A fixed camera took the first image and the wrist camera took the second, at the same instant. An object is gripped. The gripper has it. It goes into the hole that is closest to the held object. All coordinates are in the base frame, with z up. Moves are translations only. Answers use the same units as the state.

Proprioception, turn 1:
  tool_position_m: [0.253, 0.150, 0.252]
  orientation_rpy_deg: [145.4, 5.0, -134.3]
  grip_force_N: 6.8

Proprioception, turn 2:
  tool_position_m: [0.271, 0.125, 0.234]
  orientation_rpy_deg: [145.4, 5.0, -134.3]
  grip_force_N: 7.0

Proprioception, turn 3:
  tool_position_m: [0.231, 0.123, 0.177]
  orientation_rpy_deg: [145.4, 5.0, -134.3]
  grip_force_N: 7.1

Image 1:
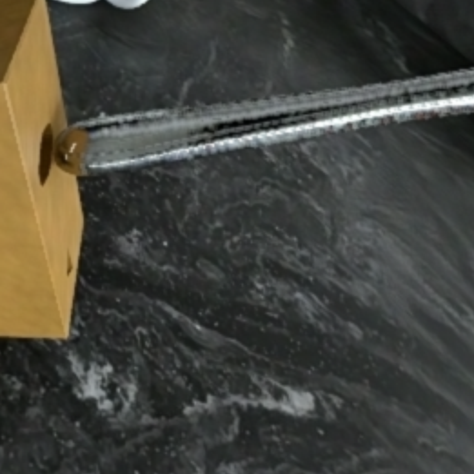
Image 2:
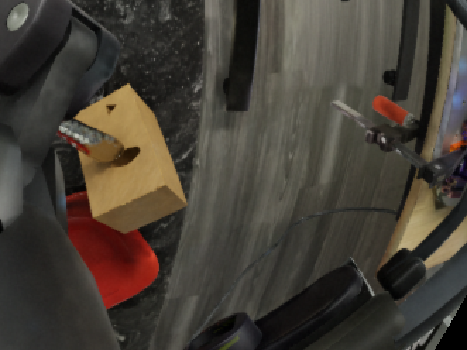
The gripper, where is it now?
[0.231, 0.123, 0.177]
